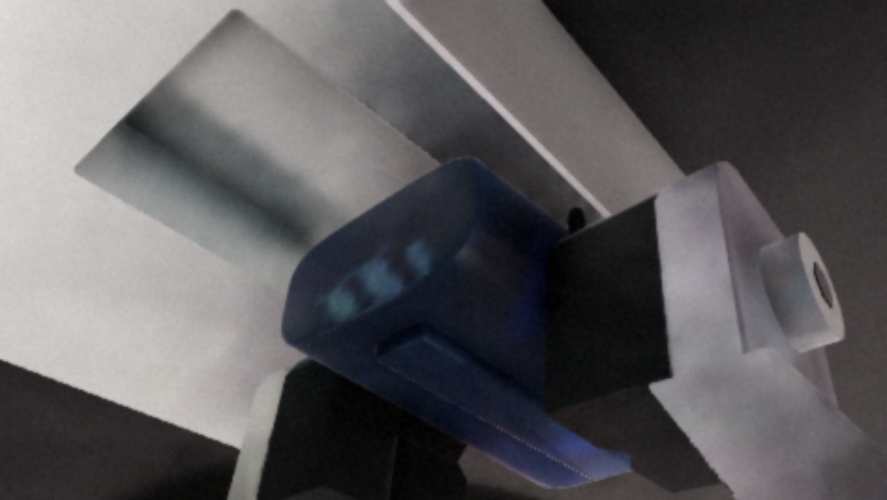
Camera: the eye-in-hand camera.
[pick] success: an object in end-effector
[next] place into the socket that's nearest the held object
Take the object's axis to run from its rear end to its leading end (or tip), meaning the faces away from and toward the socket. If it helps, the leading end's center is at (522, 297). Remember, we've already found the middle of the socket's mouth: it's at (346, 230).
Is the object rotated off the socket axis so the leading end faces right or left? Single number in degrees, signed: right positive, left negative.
0
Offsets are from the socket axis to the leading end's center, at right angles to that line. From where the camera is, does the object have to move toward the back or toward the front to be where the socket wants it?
front
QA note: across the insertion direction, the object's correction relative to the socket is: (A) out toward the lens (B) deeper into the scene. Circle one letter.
A
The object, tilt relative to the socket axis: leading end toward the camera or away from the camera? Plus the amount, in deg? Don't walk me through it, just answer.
Toward, 1°
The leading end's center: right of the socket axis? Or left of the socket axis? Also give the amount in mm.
Right, 17.5 mm
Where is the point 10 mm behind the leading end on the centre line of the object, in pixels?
(522, 383)
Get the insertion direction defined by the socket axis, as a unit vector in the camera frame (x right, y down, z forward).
[-0.01, -0.83, 0.55]
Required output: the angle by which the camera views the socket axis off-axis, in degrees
49°
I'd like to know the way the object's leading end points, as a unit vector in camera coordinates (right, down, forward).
[0.00, -0.85, 0.53]
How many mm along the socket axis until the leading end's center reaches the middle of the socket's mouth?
2.5 mm
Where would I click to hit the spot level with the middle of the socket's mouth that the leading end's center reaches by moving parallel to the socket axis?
(522, 278)
